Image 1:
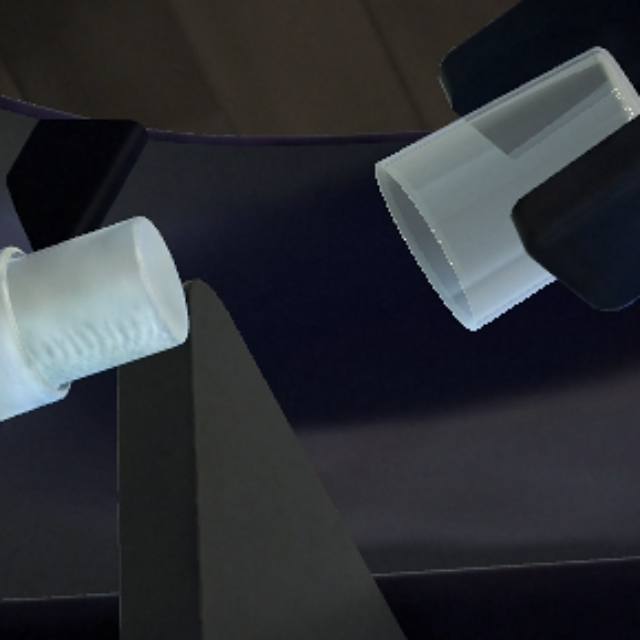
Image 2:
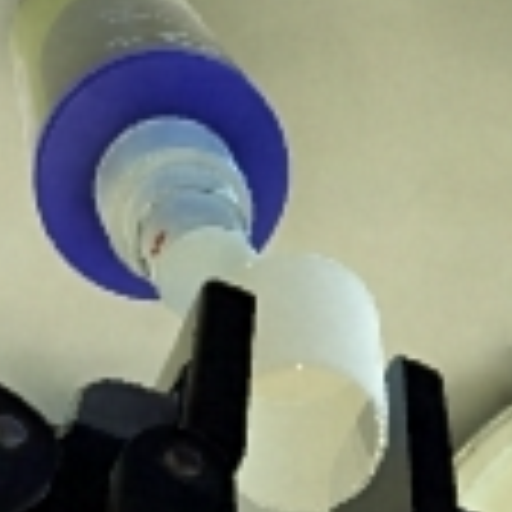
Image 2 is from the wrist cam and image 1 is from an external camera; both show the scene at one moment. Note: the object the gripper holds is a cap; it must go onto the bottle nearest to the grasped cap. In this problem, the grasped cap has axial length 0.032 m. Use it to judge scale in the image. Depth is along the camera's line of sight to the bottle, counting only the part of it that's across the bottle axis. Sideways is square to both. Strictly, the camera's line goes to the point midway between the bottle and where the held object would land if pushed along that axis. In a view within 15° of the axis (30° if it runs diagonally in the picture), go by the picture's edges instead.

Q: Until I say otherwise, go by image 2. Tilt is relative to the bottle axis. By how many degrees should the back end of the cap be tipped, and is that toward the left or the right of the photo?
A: 10°, toward the right.

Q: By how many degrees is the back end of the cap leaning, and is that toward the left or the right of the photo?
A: 10°, toward the left.

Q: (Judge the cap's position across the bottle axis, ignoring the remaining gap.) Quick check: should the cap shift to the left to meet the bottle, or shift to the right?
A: It should shift to the left.

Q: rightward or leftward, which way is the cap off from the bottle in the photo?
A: rightward

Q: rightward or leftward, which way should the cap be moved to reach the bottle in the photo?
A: leftward
